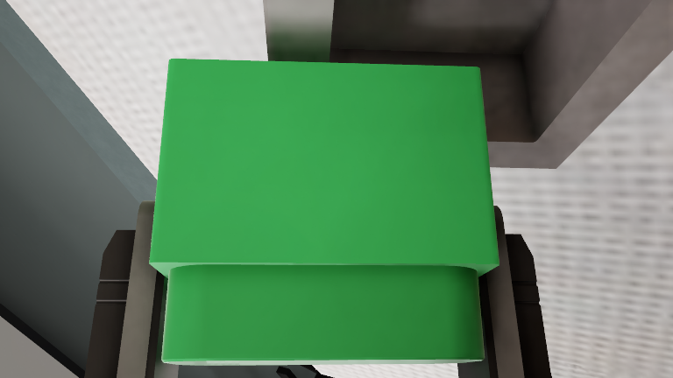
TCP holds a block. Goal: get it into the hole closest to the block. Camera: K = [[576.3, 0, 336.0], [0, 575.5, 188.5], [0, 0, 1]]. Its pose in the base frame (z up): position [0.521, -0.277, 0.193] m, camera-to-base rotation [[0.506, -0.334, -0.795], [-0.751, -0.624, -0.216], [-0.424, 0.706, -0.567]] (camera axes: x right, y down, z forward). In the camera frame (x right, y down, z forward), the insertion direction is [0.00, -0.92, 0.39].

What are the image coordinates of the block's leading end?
(320, 128)
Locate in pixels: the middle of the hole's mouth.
(457, 80)
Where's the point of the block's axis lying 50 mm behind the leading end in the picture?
(320, 335)
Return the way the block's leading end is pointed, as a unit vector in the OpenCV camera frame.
[-0.01, -0.95, 0.32]
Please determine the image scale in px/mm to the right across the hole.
4.2
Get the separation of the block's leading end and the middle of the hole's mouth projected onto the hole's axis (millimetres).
9.2 mm
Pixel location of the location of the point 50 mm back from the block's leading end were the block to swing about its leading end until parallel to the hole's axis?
(319, 333)
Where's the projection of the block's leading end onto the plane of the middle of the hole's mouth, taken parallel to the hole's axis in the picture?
(321, 96)
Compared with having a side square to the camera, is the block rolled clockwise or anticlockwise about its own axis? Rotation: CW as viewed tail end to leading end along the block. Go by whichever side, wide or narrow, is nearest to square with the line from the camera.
clockwise
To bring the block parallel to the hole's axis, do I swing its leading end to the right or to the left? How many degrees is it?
left, 0.1°
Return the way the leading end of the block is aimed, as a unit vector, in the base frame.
[0.06, 0.53, -0.85]
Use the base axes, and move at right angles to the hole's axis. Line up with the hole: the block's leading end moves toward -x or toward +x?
+x
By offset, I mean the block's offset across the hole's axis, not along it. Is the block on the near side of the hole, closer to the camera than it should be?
No
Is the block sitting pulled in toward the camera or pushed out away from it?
Pushed out away from the camera, 3.7 mm.
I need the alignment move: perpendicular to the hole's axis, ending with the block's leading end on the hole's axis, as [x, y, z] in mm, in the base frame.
[23.1, -21.7, -12.3]
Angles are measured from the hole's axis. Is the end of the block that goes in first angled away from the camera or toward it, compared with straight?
toward
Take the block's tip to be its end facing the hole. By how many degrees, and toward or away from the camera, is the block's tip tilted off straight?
4.2 degrees, toward the camera.
